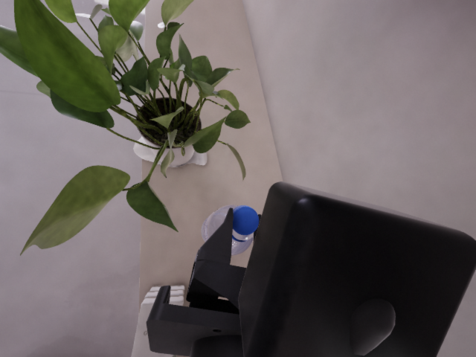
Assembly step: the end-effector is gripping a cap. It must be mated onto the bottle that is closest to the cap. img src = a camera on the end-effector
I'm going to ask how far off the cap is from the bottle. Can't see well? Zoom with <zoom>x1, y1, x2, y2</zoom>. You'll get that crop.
<zoom>180, 150, 280, 250</zoom>
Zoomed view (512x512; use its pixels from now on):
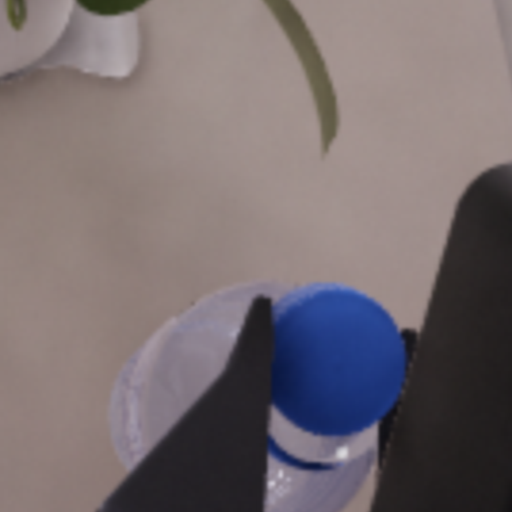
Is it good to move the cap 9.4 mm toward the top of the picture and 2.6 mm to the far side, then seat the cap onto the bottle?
No. That move goes the wrong way. Swing the cap's tail end 10° toward the top of the picture and 10° to the far side, pivoting on its leading end. Shift the cap 9.4 mm toward the bottom of the picture and 2.6 mm to the far side. Then slide it straight on.
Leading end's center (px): [324, 354]
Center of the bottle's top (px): [332, 399]
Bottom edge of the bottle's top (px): [341, 463]
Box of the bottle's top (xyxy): [274, 339, 386, 463]
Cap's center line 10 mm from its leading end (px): [334, 360]
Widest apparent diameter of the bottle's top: 126 px
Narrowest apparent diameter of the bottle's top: 112 px
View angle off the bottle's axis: 19°
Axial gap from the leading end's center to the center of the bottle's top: 6.9 mm
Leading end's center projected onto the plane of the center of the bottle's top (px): [314, 356]
